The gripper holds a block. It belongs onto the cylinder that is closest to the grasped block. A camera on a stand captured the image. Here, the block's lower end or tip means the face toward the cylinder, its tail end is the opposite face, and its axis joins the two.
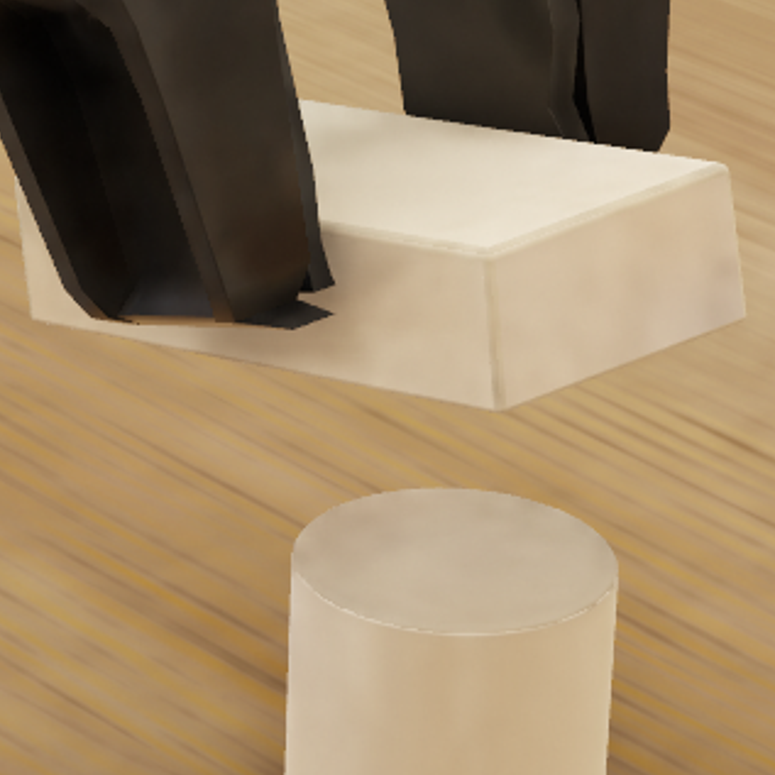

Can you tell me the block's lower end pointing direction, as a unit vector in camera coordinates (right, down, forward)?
[0.12, 0.93, 0.34]

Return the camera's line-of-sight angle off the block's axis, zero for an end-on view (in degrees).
74

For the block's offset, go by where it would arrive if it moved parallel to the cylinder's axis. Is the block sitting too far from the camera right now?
Yes

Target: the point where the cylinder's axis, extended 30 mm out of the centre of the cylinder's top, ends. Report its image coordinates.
x=468, y=250

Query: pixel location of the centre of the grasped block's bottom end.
x=378, y=321

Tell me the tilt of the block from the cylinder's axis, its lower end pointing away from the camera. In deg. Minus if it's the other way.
-7

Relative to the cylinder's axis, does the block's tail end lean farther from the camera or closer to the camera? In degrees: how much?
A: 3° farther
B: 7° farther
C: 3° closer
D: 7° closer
B

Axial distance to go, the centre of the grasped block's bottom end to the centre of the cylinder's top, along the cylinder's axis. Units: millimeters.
20.1 mm

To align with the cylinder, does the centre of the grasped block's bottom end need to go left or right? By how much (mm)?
7.7 mm right

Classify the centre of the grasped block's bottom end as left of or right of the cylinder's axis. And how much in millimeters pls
7.7 mm left

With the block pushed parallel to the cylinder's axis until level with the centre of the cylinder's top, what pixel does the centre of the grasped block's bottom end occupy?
x=371, y=522

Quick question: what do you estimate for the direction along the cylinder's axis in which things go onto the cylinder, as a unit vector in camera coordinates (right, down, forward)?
[0.01, 0.88, 0.47]

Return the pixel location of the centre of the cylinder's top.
x=455, y=557
